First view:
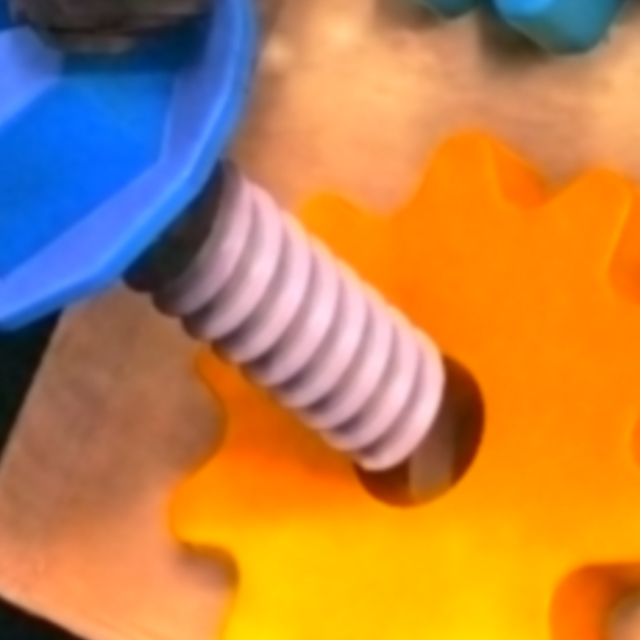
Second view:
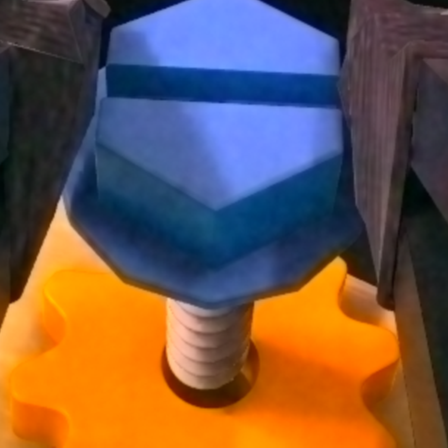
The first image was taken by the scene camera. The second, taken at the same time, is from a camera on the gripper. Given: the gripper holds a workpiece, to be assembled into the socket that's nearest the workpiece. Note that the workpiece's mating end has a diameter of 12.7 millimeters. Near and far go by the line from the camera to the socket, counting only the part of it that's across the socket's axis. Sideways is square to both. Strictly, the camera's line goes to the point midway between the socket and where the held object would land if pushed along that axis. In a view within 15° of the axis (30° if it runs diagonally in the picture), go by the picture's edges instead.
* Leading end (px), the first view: (396, 414)
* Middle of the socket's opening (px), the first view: (415, 430)
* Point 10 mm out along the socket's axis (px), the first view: (348, 397)
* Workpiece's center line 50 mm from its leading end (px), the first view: (27, 104)
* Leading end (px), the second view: (208, 347)
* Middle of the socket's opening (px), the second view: (210, 361)
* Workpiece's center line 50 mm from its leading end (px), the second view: (220, 136)
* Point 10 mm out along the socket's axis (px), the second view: (215, 316)
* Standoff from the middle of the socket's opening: 3.7 mm
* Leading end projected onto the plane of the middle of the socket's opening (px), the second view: (206, 363)
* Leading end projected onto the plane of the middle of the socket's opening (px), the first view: (421, 425)
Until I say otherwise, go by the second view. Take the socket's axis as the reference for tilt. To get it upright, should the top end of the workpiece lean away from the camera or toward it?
away
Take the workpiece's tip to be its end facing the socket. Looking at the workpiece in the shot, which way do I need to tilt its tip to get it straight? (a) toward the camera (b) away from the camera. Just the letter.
a
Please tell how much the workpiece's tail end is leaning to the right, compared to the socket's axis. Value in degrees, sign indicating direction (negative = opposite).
-1
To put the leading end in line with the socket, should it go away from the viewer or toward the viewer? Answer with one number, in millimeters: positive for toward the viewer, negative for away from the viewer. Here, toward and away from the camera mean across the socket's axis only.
-0.4
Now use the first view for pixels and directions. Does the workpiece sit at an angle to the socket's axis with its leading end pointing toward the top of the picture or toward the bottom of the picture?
Down
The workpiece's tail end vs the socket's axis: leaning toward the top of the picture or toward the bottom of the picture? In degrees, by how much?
Up, 9°
